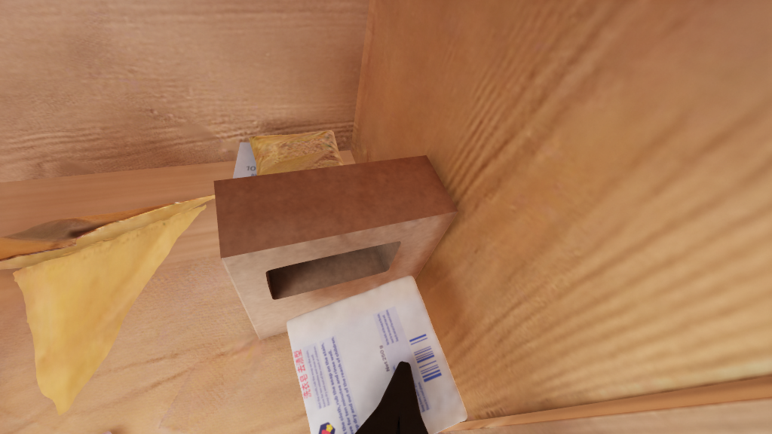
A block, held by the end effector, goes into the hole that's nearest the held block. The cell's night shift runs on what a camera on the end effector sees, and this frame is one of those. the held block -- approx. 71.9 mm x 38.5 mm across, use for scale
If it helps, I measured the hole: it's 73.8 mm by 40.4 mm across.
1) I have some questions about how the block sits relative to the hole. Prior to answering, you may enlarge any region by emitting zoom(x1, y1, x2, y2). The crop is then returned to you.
zoom(180, 174, 440, 434)
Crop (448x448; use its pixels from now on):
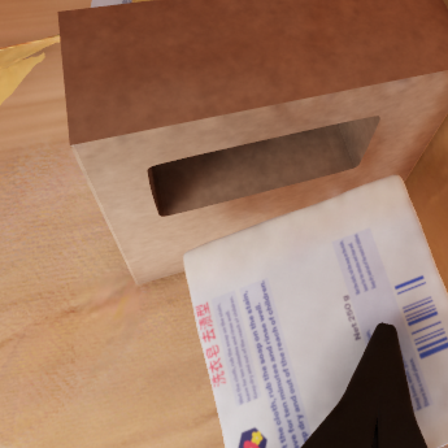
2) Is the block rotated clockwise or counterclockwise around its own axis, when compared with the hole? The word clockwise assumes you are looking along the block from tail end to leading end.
Counterclockwise
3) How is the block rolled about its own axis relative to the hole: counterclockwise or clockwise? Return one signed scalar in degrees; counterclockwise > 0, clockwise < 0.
16
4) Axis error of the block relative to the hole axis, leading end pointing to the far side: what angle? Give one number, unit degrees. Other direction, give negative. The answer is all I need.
-8
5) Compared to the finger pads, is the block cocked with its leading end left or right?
Left
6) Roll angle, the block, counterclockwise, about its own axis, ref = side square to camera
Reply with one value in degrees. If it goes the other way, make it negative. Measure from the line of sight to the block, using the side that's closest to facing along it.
4
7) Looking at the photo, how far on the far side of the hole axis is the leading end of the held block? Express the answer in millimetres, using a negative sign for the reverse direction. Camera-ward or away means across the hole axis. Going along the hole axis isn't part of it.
11
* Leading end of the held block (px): [297, 216]
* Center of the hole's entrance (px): [268, 167]
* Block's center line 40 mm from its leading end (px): [337, 340]
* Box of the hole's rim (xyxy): [144, 113, 383, 218]
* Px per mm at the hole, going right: 3.1
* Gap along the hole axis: 16 mm
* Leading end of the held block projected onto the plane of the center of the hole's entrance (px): [284, 175]
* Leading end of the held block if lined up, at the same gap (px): [281, 210]
